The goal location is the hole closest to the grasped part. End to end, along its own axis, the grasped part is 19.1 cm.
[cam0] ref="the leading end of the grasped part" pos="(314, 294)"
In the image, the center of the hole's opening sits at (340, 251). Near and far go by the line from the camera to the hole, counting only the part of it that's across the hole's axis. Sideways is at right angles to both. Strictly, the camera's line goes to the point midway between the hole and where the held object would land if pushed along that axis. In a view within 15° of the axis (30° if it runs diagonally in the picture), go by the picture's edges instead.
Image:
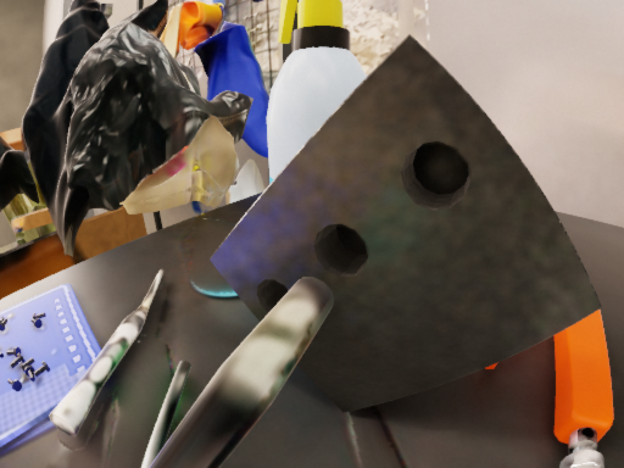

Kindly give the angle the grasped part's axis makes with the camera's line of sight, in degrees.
46.1
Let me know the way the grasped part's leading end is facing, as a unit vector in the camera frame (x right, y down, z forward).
[0.44, -0.43, 0.79]
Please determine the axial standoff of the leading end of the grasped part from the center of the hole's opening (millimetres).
19.5
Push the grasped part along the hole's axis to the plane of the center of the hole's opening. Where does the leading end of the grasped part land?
(344, 261)
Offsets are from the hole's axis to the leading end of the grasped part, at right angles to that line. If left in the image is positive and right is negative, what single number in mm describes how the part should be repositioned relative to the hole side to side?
+3.1 mm
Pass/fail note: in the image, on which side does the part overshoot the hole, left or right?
Right
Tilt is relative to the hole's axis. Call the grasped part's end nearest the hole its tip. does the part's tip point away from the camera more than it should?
no
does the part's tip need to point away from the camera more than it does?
yes
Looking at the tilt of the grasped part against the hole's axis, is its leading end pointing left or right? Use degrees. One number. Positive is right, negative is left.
-4.1
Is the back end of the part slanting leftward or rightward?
It slants rightward.
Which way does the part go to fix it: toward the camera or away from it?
Toward the camera, 1.6 mm.
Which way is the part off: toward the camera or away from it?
Away from the camera, 1.6 mm.
